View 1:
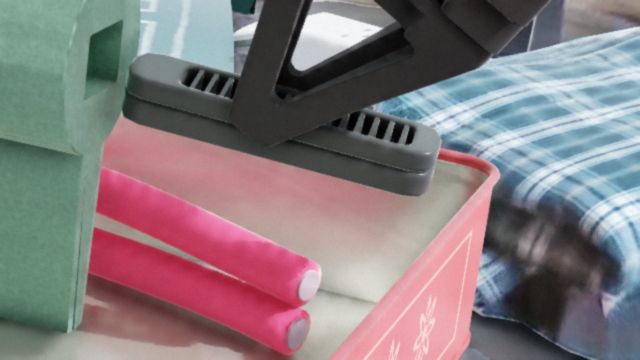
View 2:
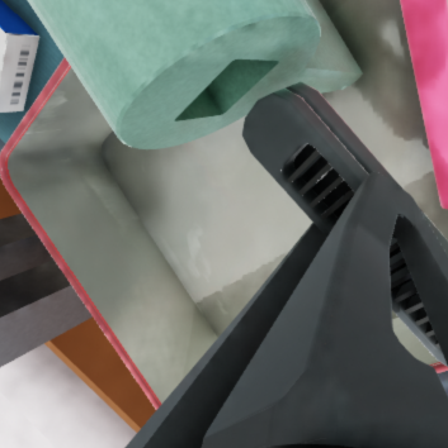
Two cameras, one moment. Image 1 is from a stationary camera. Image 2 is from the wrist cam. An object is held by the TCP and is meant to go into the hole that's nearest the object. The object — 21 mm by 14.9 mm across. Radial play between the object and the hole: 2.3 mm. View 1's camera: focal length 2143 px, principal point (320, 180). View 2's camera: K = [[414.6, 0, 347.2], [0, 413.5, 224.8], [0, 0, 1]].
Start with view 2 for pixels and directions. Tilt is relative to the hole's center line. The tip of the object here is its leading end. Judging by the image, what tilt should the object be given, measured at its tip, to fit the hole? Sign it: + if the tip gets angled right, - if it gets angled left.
10°
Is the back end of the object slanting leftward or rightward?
It slants rightward.
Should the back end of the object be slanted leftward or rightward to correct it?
It should be slanted leftward.
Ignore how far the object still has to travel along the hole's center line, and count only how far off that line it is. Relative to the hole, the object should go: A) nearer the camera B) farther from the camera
A
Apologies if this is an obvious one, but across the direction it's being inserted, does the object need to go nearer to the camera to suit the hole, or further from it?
nearer
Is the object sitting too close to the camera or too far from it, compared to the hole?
Too far
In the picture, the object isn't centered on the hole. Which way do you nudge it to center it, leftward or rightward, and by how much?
Leftward, 7 mm
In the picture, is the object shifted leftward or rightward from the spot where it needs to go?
It's shifted rightward.
